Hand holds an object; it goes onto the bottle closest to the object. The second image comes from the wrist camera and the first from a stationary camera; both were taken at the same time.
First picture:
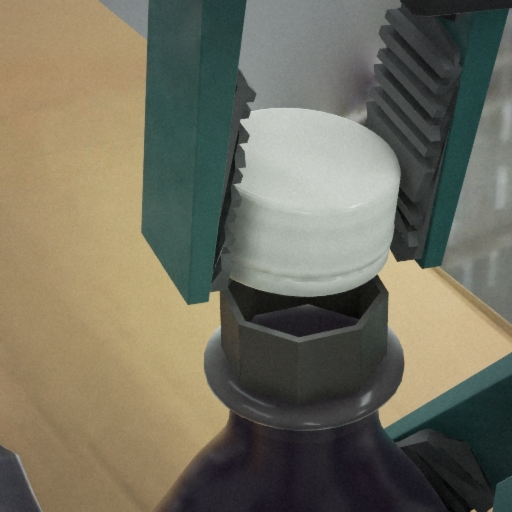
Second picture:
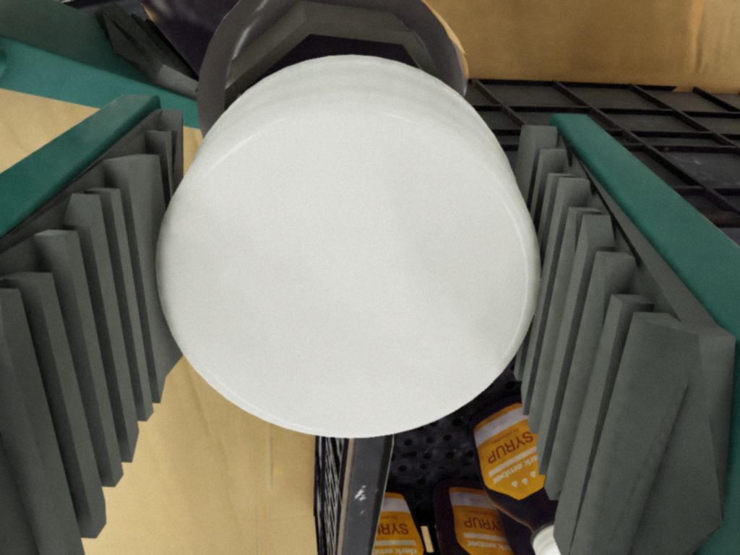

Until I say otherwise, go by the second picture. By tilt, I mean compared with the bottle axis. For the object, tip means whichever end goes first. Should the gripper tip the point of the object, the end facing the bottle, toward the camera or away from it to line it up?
Toward the camera
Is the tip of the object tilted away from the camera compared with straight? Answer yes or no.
yes
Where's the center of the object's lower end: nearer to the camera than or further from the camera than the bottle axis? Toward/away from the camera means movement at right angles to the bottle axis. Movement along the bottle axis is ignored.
Further
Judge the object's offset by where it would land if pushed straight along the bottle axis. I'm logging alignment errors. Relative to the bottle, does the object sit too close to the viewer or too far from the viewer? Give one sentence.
It sits too far from the viewer.
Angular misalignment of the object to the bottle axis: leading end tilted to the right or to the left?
Right
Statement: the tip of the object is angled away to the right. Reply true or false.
true
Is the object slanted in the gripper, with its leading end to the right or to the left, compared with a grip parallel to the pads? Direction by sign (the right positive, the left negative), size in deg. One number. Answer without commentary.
-1
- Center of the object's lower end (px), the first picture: (291, 240)
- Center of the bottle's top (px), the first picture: (303, 288)
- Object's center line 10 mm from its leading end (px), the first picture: (297, 195)
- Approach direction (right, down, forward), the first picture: [0.00, 0.80, 0.60]
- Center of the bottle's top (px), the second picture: (346, 150)
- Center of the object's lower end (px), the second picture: (352, 215)
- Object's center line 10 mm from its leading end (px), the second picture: (350, 254)
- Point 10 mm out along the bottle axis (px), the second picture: (353, 180)
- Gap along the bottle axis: 8 mm
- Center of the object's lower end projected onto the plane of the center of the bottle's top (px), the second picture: (346, 190)
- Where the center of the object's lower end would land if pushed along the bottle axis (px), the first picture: (290, 273)
